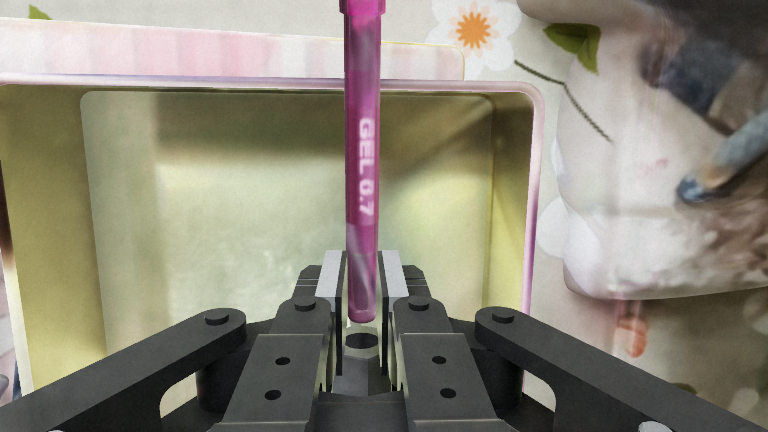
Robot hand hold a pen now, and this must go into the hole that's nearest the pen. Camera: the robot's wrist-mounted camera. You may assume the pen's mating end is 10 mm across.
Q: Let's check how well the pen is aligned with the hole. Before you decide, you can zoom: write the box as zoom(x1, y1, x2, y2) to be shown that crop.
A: zoom(290, 220, 460, 390)
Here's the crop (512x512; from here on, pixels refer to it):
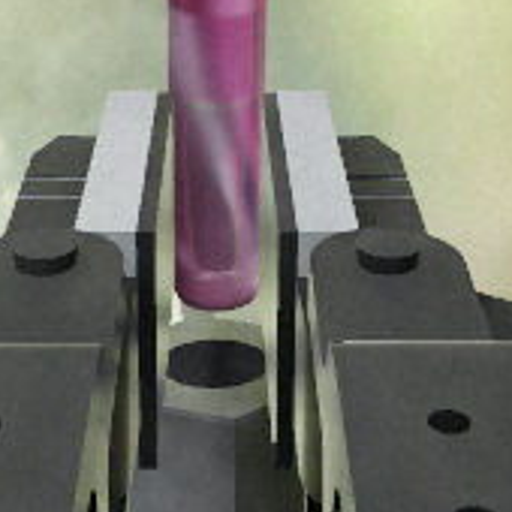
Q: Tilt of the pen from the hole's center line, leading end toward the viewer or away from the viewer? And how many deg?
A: 7° away
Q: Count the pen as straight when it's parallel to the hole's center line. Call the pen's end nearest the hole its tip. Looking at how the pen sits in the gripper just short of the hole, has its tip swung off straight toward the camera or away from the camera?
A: Its tip has swung 7° away from the camera.
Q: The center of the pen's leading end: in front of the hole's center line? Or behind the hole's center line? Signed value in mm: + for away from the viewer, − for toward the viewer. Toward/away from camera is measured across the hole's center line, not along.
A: 1.9
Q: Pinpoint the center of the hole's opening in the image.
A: [214, 362]
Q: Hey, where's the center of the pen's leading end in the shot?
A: [216, 296]
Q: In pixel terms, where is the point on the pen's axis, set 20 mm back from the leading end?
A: [217, 126]
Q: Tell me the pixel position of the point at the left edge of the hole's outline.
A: [159, 363]
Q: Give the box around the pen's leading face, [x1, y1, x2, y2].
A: [173, 274, 259, 319]
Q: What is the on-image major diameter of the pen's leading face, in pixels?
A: 87
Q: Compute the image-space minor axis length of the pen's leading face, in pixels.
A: 45
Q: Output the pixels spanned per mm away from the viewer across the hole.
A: 4.2
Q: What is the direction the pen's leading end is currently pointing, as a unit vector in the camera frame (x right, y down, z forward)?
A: [-0.02, 0.95, 0.32]
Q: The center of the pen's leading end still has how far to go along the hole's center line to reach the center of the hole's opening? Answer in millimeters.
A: 6.9 mm
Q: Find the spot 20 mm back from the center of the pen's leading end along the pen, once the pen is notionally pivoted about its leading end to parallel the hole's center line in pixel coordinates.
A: [216, 118]
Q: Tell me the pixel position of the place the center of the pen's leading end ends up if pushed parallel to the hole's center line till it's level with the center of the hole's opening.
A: [216, 355]
